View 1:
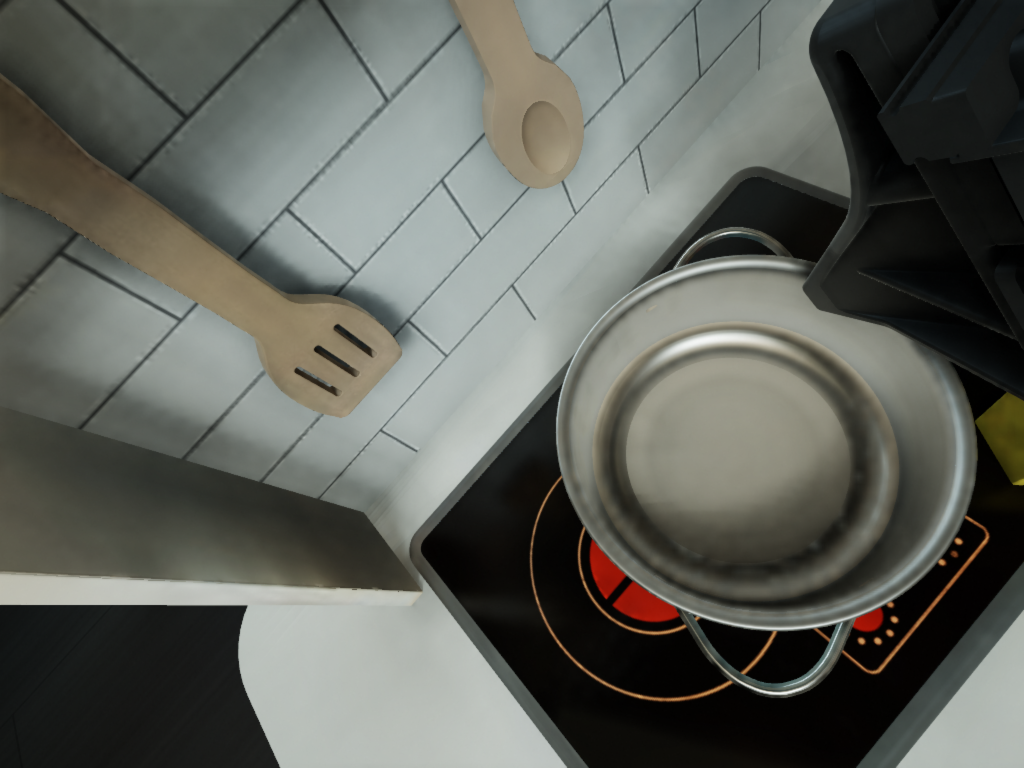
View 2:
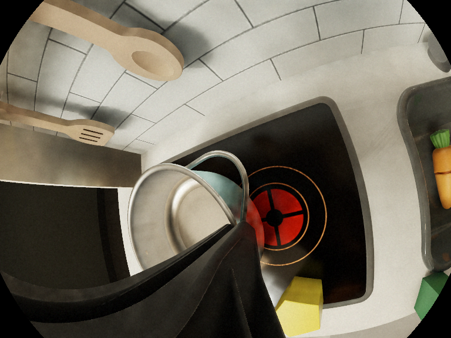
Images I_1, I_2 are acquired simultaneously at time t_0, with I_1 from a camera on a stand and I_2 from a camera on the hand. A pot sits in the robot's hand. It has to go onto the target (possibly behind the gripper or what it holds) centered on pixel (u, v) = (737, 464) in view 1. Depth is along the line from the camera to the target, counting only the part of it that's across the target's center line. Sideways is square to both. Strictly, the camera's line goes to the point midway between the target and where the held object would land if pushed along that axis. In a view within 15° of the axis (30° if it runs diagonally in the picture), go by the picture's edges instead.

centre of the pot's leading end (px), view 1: [731, 454]
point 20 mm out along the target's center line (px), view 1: [737, 451]
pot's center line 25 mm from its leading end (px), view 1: [735, 440]
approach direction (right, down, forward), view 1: [0.37, 0.38, 0.85]
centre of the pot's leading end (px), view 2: [209, 230]
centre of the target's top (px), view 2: [221, 228]
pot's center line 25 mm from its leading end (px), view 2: [192, 238]
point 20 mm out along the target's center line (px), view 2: [210, 232]
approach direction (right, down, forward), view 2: [0.52, 0.12, 0.85]
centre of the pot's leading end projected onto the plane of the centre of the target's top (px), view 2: [219, 227]
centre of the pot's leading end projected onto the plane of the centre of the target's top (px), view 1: [732, 465]
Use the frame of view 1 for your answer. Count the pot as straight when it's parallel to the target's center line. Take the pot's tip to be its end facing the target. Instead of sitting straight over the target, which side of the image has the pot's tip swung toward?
Left
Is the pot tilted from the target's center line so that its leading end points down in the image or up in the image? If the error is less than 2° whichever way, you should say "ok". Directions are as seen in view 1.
up
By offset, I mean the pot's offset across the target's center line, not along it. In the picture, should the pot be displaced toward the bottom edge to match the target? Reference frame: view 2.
Yes
